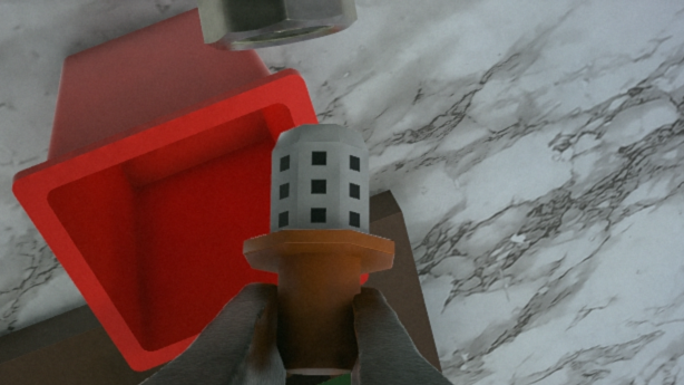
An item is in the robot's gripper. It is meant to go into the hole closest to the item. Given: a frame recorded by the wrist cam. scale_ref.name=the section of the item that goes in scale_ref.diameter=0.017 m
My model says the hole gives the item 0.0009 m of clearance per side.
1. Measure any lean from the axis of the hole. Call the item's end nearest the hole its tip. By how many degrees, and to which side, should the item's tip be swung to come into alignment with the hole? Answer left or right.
10 degrees, left
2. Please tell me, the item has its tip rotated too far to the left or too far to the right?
Too far to the right.
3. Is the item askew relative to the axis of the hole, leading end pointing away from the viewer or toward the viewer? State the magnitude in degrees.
22° away
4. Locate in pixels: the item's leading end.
[321, 137]
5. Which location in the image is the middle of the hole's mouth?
[283, 37]
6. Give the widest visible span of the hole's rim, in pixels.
106
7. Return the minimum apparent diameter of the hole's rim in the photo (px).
12
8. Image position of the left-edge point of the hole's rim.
[230, 46]
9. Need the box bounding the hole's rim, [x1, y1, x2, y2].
[230, 26, 334, 47]
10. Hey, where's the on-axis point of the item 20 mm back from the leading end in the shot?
[320, 245]
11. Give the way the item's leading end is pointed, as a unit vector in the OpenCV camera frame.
[0.01, -0.97, 0.25]
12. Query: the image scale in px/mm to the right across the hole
5.6
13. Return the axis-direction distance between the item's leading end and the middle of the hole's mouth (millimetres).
18.7
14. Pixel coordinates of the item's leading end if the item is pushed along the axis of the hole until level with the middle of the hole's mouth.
[303, 33]
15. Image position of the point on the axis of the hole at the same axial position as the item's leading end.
[301, 141]
